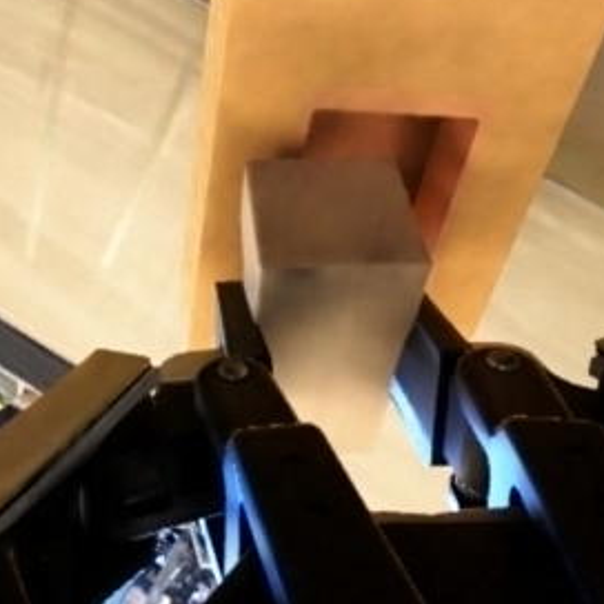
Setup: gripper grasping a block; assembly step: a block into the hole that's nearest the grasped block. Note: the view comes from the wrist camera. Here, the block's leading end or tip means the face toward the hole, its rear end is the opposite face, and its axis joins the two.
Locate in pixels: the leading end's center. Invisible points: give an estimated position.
(302, 265)
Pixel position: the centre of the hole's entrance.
(360, 241)
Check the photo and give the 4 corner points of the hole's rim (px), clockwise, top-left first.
(312, 107), (481, 118), (398, 347), (263, 341)
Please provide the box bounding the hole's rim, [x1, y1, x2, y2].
[263, 107, 481, 347]
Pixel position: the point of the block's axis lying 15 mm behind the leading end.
(313, 318)
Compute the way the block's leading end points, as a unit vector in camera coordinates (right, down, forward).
[-0.03, -0.68, 0.73]
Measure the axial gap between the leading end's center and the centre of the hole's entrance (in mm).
5.3
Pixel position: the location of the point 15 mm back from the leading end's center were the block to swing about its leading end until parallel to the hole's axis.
(313, 313)
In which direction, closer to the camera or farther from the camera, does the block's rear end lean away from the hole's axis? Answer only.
farther
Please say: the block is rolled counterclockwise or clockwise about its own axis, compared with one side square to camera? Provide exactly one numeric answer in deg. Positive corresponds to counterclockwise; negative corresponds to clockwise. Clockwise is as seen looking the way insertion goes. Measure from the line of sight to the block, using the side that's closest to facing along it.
-14
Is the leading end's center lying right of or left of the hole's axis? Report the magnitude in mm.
13.6 mm left
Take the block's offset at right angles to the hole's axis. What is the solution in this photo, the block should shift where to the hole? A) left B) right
B
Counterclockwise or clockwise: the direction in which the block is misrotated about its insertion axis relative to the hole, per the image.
counterclockwise
